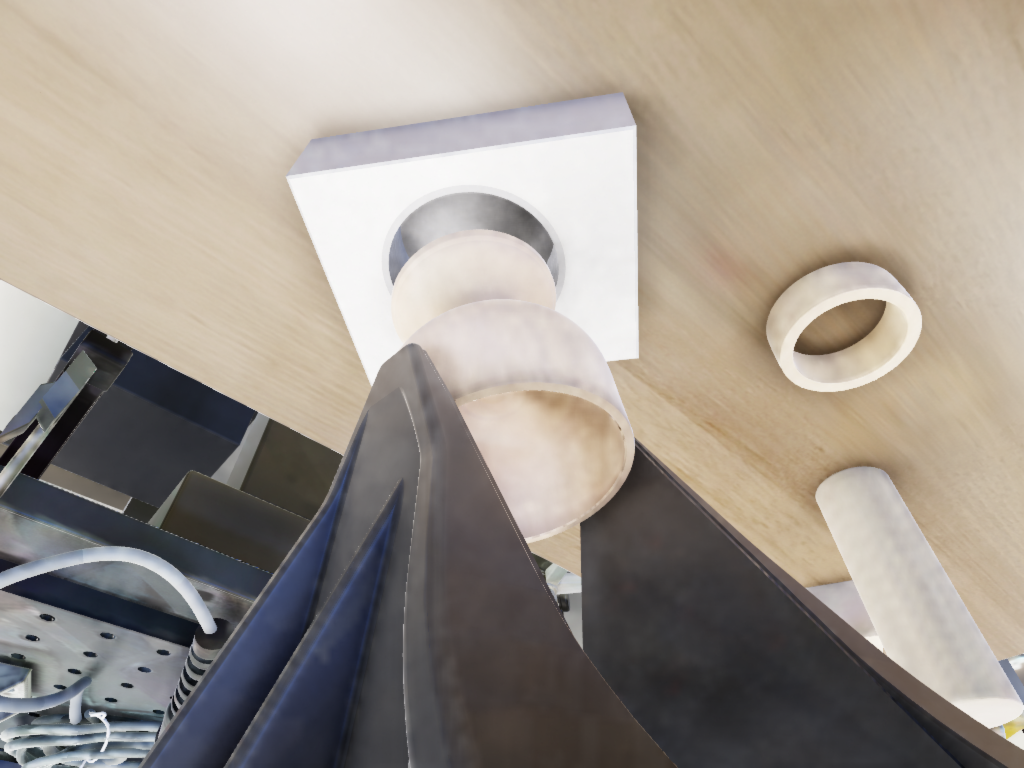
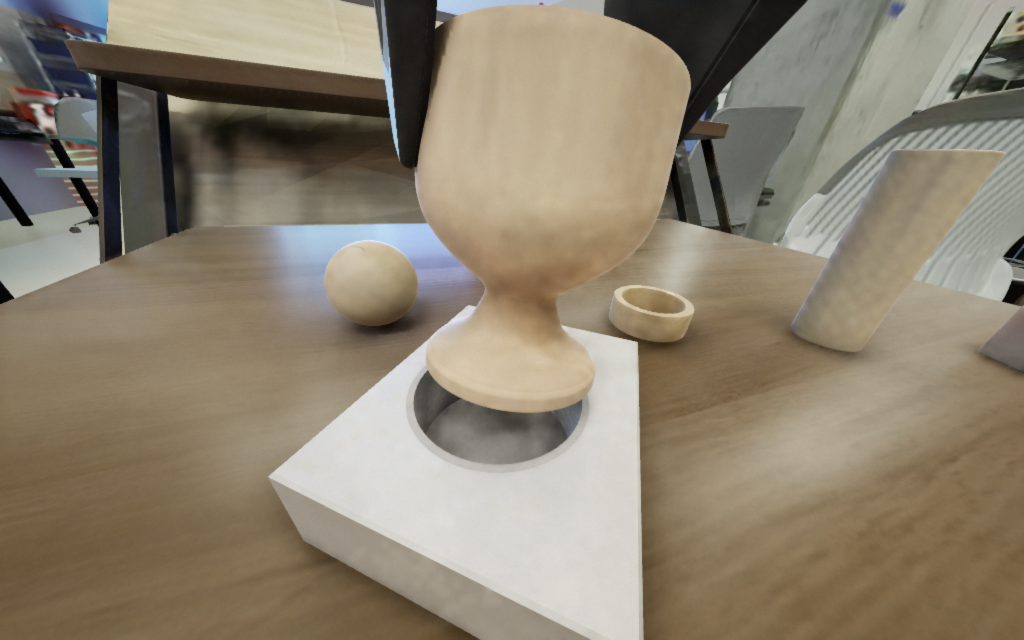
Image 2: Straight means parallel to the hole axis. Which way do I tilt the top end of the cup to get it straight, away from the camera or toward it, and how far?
Toward the camera, 9 degrees
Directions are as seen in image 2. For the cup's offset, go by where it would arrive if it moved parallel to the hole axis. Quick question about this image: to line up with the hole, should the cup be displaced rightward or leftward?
It should be displaced leftward.
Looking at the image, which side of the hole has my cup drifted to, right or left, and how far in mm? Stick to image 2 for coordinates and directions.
Right, 2.5 mm
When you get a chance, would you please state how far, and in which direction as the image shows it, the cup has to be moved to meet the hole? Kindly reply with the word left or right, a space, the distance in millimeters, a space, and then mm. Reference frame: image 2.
left 2.5 mm
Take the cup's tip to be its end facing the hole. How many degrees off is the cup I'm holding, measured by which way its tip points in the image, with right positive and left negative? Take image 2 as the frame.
-5°
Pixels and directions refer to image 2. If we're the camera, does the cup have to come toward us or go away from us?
away from us
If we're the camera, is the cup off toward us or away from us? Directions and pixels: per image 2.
toward us
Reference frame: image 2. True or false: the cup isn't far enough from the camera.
True
